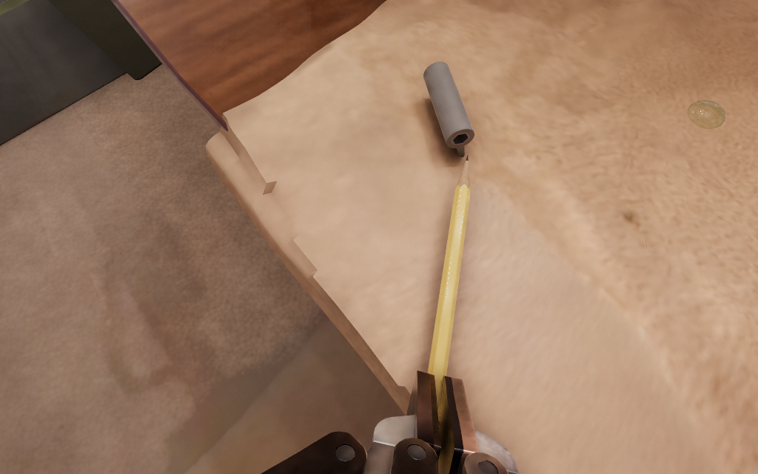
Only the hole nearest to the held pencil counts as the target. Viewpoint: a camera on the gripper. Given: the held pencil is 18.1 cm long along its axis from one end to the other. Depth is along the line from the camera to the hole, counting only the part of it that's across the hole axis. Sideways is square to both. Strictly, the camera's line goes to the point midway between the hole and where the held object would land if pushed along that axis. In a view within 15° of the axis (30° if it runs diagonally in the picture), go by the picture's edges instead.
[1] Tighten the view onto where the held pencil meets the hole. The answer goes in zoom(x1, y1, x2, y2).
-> zoom(430, 100, 530, 200)
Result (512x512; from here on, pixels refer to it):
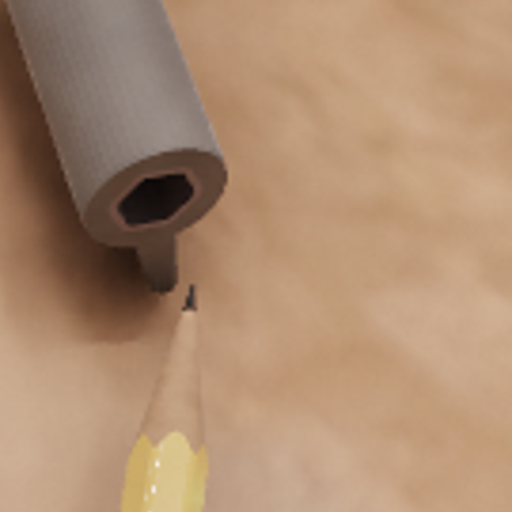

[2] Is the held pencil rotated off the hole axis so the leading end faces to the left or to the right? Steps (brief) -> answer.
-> Leading end at (193, 284)
20 mm back along its center line: (168, 459)
If it were straight, that would be at (256, 455)
The difference has a component of 83.5 px to the left
At about 10.96 px/mm, that's 83.5 / 10.96 = 7.6 mm
Its tail end leans asin(7.6 / 20) = 22° that way, so its leading end points to the right
=> right

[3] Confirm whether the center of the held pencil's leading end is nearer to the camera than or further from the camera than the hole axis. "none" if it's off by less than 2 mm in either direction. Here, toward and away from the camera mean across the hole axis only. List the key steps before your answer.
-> Leading end at (193, 284), hole at (155, 199)
Gap along the axis ≈ 13.9 mm
Pushed straight in, it lands at (152, 174)
Its miss has a component of 24.6 px nearer to the camera
Scale that way ≈ 5.56 px/mm
Offset = 24.6 / 5.56 = 4.4 mm
=> nearer
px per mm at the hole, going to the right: 10.1
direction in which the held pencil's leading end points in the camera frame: [0.21, -0.91, 0.35]
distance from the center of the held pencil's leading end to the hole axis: 4.5 mm
